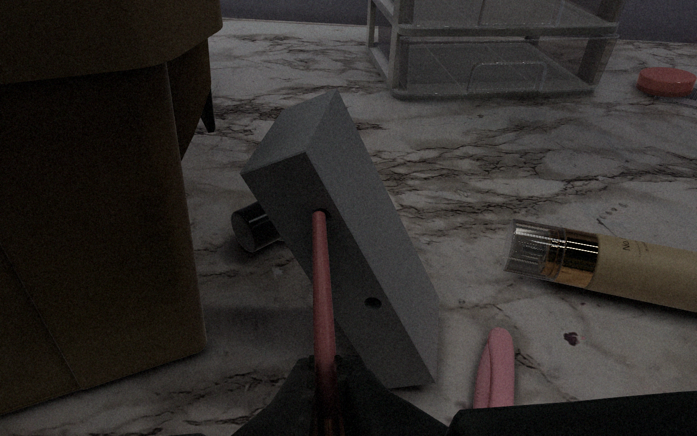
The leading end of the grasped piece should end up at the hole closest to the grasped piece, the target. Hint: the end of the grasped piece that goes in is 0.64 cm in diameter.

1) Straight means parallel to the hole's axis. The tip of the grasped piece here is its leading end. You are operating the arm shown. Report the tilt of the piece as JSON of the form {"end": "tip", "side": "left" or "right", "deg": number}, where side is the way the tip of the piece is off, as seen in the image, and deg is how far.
{"end": "tip", "side": "left", "deg": 19}

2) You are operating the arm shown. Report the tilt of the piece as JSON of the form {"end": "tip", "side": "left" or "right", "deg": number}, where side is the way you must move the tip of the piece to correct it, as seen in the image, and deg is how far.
{"end": "tip", "side": "right", "deg": 19}

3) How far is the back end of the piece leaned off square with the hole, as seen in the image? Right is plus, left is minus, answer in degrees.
19°

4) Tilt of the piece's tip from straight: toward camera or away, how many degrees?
Toward, 16°

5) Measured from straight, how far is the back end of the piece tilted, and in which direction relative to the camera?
16°, away from the camera

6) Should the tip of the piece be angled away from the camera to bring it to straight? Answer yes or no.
yes

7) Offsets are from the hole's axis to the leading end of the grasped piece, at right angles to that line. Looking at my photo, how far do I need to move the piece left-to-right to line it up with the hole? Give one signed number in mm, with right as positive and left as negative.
+1 mm

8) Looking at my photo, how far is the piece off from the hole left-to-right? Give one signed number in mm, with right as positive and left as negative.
-1 mm

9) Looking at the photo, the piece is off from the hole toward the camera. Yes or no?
Yes
